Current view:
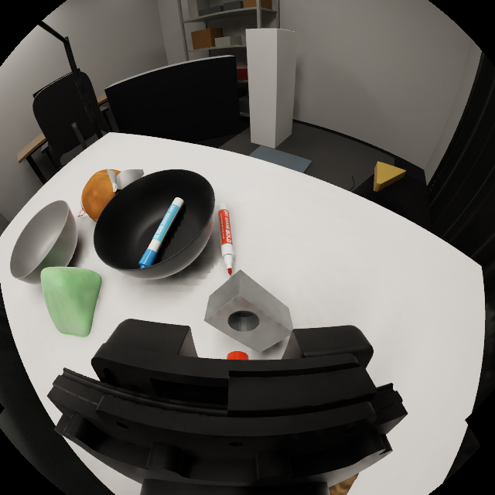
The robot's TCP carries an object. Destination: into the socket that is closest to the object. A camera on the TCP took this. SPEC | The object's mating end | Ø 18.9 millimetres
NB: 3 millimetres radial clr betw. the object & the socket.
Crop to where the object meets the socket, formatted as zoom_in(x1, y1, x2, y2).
zoom_in(180, 290, 280, 390)
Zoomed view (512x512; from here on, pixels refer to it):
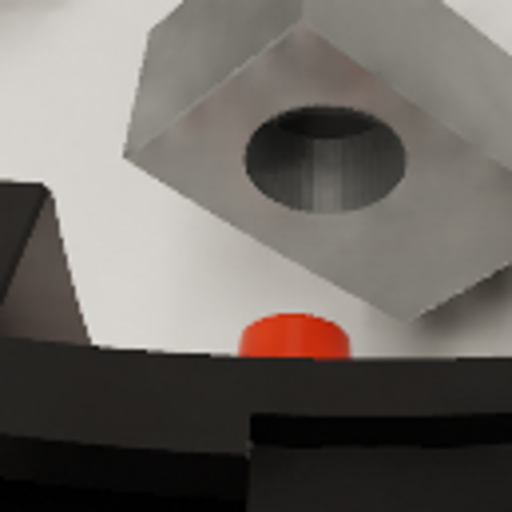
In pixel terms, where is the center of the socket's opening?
[325, 162]
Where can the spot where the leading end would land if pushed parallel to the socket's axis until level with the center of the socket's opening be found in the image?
[299, 233]
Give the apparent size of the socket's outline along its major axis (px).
163 px
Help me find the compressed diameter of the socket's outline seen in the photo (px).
108 px
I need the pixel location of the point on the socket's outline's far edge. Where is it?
[323, 214]
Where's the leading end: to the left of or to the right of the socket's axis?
left
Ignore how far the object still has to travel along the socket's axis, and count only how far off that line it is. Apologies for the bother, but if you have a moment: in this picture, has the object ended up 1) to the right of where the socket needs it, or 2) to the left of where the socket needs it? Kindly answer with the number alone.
2
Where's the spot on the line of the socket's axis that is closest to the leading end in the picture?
[323, 275]
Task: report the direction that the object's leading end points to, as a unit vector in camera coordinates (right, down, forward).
[0.00, -0.46, 0.89]
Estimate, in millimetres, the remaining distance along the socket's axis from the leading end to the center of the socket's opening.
21.9 mm
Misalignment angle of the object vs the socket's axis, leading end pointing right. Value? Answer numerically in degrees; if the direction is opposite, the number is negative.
0
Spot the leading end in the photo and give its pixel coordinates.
[295, 342]
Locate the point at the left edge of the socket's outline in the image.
[243, 159]
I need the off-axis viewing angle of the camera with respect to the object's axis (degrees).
57°
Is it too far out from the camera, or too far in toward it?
Too far out from the camera, 17.7 mm.
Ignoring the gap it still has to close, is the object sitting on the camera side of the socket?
No
